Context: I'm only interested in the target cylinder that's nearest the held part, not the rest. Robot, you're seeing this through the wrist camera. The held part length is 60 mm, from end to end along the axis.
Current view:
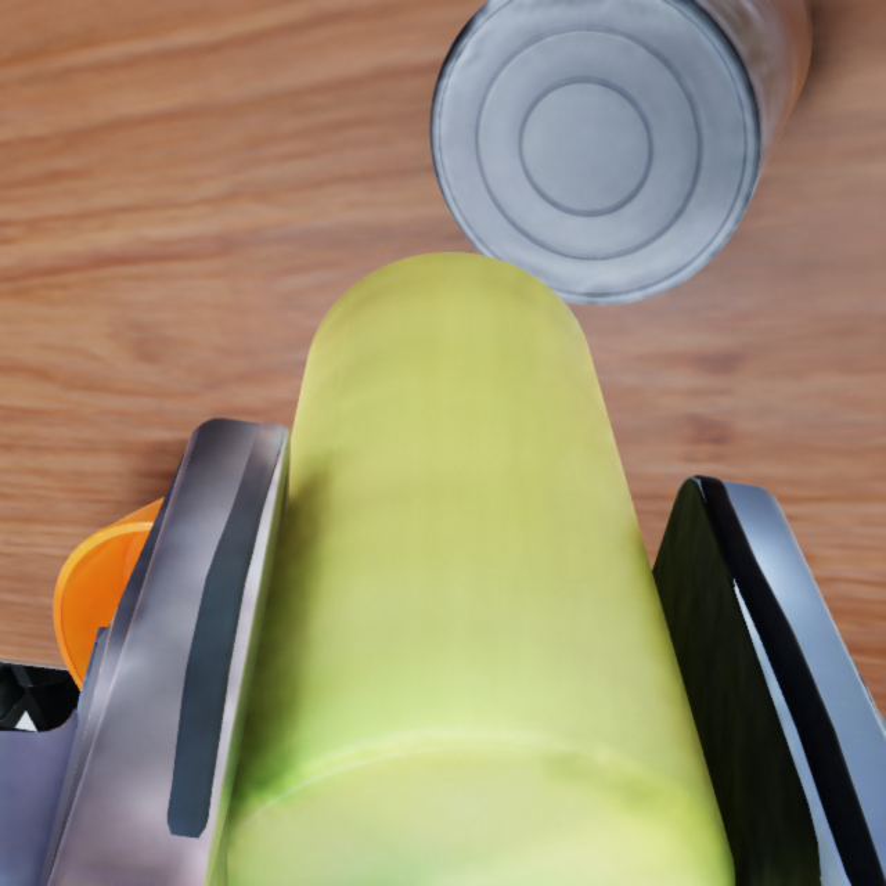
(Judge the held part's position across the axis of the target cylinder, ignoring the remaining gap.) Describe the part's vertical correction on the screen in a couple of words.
Move it up

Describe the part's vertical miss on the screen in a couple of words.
Too far down

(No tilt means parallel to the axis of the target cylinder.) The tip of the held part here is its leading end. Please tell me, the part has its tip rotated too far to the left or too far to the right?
Too far to the left.

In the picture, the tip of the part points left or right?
left

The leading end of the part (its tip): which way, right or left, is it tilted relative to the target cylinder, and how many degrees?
Left, 23°

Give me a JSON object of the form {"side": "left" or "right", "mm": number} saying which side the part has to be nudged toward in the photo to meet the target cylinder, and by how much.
{"side": "right", "mm": 2.1}
